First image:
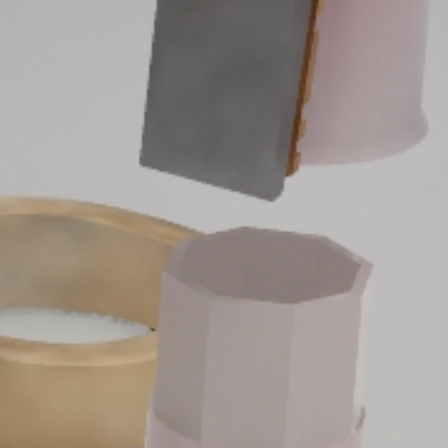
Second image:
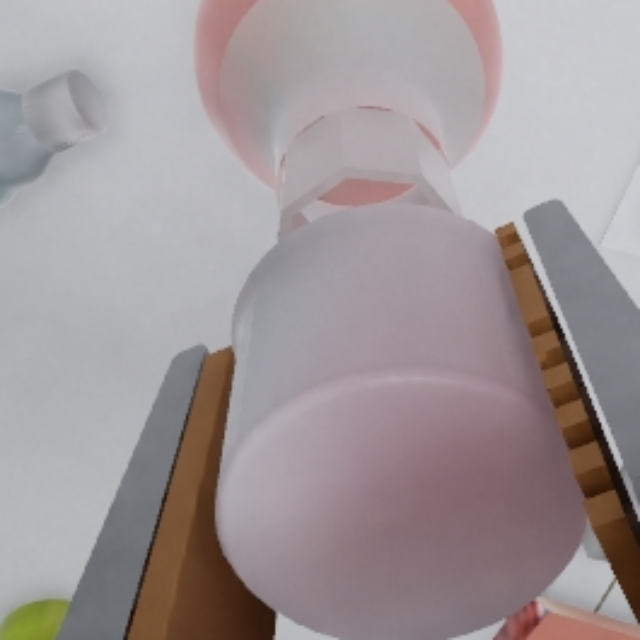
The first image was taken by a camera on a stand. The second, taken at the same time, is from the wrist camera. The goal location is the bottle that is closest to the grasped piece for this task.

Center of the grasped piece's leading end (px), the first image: [286, 116]
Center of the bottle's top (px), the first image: [268, 267]
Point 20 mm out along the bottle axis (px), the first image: [279, 101]
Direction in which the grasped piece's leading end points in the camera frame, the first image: [-0.08, 0.94, 0.33]
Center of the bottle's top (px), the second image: [370, 253]
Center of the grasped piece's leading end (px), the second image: [387, 338]
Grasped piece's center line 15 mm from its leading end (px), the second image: [398, 452]
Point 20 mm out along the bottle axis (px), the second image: [381, 360]
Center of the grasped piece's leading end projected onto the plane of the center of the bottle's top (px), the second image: [375, 239]
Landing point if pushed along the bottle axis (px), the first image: [275, 273]

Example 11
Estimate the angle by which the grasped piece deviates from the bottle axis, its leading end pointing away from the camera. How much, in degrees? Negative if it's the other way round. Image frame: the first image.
-1

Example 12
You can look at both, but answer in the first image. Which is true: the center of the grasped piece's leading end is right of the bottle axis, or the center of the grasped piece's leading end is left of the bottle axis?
Right

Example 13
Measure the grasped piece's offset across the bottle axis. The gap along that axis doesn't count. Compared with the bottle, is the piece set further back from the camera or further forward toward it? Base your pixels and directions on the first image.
Further forward

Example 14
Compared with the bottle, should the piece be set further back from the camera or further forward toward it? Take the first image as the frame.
Further back

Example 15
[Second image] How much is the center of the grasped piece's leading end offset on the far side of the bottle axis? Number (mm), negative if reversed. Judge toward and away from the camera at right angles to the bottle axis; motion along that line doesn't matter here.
-1.9

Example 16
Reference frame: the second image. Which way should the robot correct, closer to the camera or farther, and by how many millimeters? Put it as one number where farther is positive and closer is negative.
+1.9 mm
